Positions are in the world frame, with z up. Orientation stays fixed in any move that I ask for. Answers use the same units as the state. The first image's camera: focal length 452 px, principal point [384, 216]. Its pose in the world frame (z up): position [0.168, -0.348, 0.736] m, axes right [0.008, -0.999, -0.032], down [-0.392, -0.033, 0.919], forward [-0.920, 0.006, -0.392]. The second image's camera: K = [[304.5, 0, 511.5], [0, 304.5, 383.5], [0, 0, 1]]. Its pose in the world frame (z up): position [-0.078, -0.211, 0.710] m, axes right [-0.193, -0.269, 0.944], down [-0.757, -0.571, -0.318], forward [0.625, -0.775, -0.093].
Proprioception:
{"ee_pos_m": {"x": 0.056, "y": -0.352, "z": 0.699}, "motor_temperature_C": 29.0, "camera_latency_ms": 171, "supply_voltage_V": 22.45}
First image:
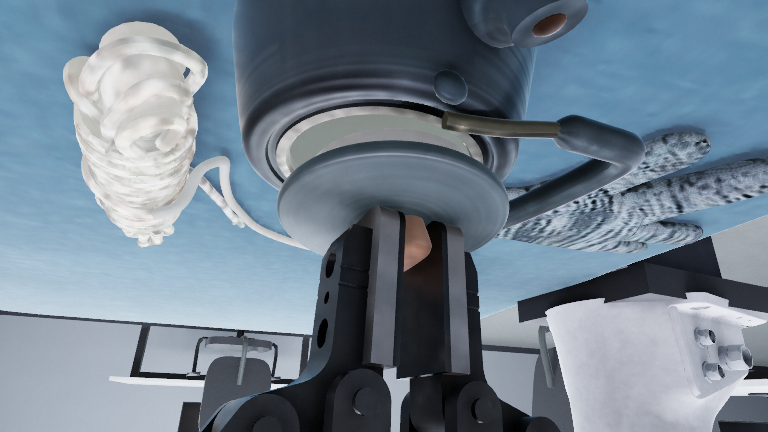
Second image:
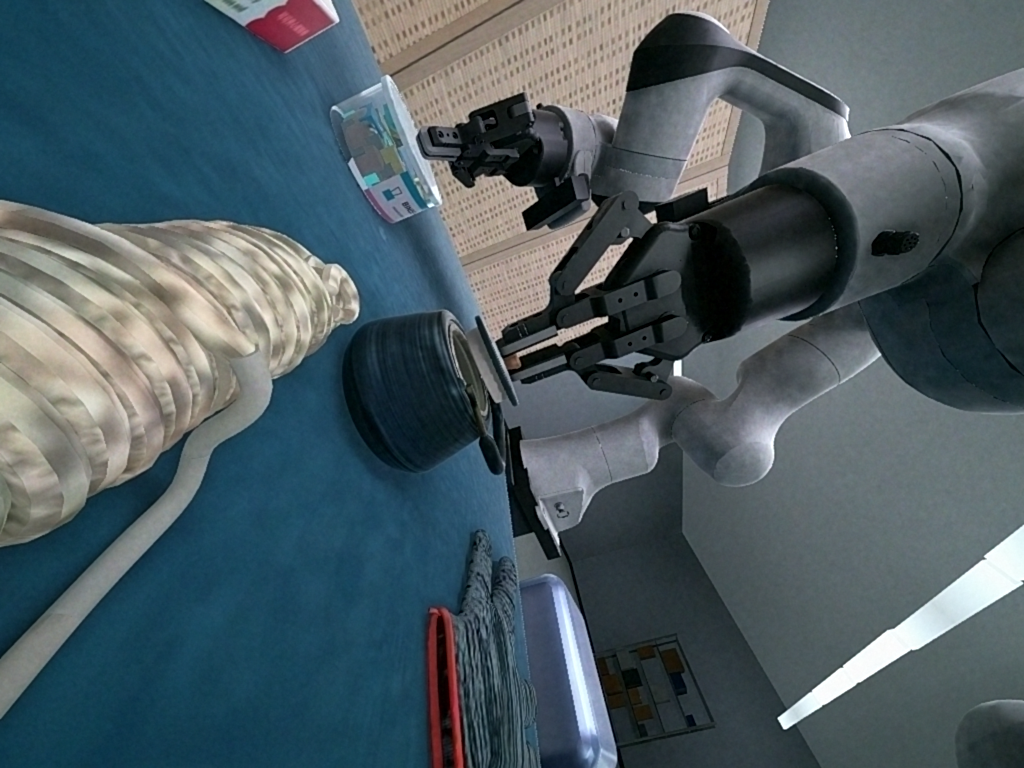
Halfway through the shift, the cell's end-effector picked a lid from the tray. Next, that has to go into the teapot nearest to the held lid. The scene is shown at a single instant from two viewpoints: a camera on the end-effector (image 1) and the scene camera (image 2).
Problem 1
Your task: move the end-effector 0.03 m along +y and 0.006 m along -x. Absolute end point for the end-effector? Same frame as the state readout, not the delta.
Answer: {"x": 0.050, "y": -0.322, "z": 0.699}
